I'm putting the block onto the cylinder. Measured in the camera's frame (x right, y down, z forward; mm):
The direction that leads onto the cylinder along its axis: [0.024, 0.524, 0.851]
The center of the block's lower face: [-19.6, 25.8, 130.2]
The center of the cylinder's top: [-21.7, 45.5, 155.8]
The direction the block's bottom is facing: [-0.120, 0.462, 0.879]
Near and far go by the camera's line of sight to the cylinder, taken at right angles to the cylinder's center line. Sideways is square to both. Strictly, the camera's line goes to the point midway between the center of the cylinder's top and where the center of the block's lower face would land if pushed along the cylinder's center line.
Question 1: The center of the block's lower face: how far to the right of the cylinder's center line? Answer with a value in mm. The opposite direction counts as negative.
4.1
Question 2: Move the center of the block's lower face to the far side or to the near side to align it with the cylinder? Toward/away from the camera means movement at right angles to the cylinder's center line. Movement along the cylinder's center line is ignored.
near side
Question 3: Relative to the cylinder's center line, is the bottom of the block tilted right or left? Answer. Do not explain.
left
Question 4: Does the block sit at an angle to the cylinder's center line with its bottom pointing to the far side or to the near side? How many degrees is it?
7° to the far side
